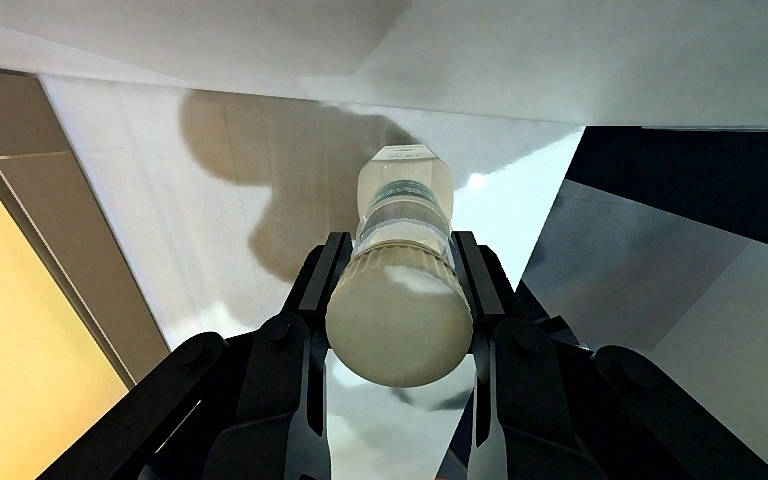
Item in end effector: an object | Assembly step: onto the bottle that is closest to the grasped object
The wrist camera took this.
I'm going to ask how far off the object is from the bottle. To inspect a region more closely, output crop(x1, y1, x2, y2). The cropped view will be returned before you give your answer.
crop(310, 140, 550, 380)
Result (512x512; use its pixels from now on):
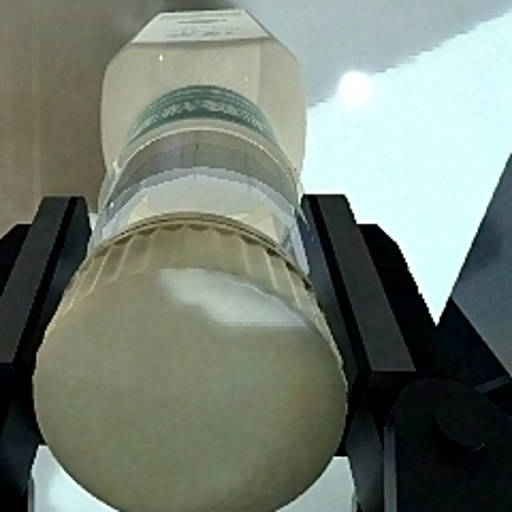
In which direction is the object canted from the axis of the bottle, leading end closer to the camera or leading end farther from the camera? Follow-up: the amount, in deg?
farther, 9 degrees
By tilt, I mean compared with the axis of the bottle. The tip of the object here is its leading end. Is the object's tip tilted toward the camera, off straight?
No.
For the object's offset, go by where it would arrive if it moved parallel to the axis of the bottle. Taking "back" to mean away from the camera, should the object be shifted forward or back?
forward
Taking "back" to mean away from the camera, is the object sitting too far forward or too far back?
too far back
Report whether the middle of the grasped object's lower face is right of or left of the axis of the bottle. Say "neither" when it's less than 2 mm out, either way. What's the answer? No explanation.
neither
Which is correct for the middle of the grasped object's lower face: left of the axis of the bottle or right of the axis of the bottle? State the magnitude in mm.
left, 1 mm
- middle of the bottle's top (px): (200, 272)
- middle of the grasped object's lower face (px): (189, 332)
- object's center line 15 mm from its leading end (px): (187, 392)
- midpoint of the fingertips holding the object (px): (191, 251)
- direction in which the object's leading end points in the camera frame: [0.09, -0.30, 0.95]
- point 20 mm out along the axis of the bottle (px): (199, 354)
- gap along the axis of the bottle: 8 mm
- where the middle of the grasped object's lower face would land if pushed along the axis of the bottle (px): (191, 304)
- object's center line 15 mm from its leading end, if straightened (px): (187, 405)
